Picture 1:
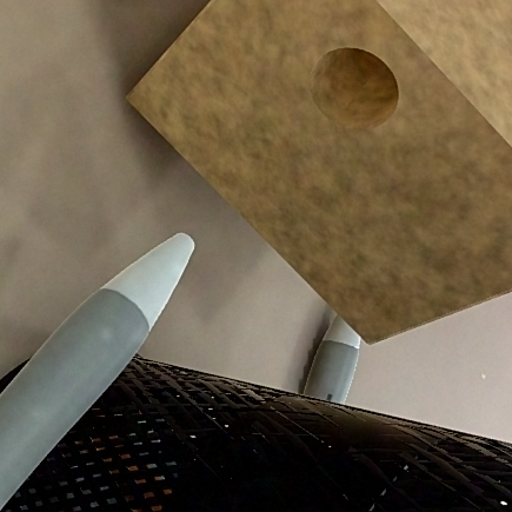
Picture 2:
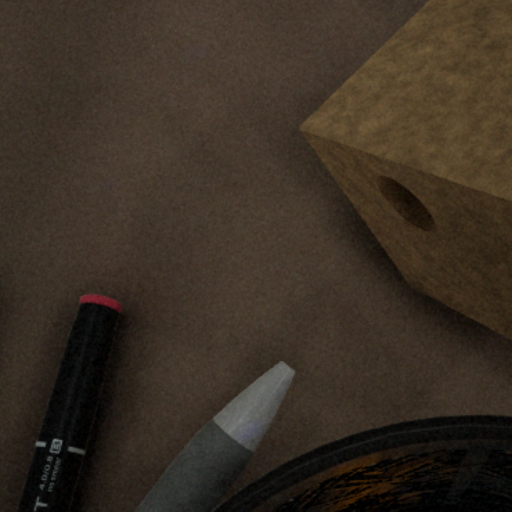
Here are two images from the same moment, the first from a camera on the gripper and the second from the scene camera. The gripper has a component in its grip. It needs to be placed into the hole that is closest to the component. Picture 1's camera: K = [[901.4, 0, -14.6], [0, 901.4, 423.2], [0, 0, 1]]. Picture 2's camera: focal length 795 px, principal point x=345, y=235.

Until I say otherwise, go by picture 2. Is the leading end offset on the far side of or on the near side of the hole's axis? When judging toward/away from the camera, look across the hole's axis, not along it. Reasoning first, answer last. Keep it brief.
Picture 2: leading end at x=288, y=366, hole at x=405, y=204
Picture 1: leading end at x=186, y=240, hole at x=352, y=90
Let g be the gap along the axis, d the offset away from picture 2's camera, and s the offset to the right in picture 2
s ≈ 4.7 mm
In picture 2 it looks 35.9 mm out along the axis: 0.95 g + 0.31 d - 0.01 s = 35.9
In picture 1 it looks -5.2 mm across the axis (right is positive): -0.89 d + 0.46 s = -5.2
Solving: g = 35.1 mm, d = 8.3 mm
=> far side
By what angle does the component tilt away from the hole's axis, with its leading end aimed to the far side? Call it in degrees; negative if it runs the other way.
-4
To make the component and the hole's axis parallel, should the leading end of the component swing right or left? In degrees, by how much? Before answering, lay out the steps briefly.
Leading end at x=288, y=366
20 mm back along its center line: x=217, y=455
If it were straight, that would be at x=210, y=450
The difference has a component of 8.7 px right
At about 5.66 px/mm, that's 8.7 / 5.66 = 1.5 mm
Its back end leans asin(1.5 / 20) = 4° that way, so its leading end points left
=> right, 4°
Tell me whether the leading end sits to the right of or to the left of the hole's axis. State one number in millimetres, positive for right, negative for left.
4.7
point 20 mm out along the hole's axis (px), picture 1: x=288, y=168
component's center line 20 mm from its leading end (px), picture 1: x=103, y=333
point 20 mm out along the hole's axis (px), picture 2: x=331, y=282
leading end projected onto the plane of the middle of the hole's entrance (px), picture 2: x=415, y=231
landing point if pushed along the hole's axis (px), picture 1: x=300, y=103
